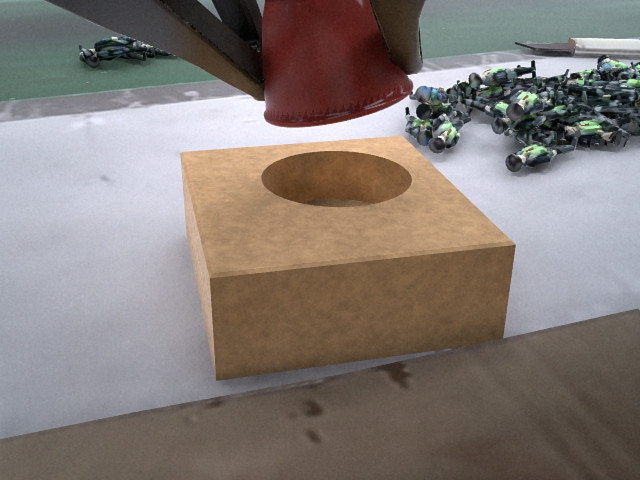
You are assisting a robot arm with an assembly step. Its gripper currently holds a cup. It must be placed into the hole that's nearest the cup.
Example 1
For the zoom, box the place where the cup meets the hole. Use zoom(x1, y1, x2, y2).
zoom(220, 0, 560, 340)
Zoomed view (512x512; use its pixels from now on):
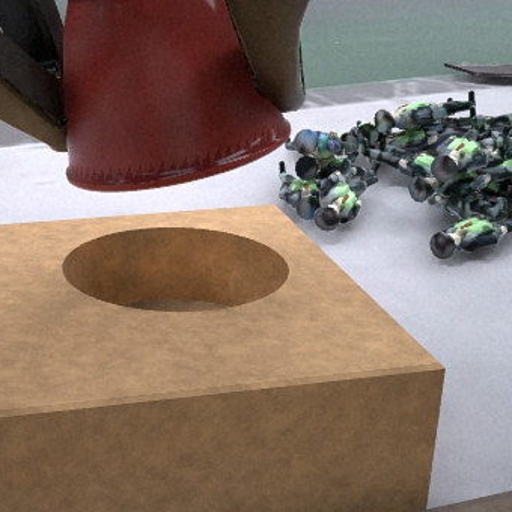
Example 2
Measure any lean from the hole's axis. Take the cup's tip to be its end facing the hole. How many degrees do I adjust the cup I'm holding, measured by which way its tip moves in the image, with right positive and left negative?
-12.7°
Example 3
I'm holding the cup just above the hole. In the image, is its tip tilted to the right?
Yes
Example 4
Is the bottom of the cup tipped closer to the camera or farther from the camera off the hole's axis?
closer
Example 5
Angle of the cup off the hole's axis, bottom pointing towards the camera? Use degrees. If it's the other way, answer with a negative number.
2.3
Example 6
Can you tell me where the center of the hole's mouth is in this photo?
(175, 265)
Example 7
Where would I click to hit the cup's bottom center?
(178, 154)
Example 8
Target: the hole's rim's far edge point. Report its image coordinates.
(176, 227)
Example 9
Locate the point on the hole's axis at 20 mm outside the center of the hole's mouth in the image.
(177, 156)
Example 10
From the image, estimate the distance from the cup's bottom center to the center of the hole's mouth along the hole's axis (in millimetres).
20.4 mm
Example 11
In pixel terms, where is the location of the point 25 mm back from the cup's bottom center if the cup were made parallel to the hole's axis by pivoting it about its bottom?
(181, 2)
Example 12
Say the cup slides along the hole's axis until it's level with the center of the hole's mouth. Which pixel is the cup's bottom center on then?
(176, 266)
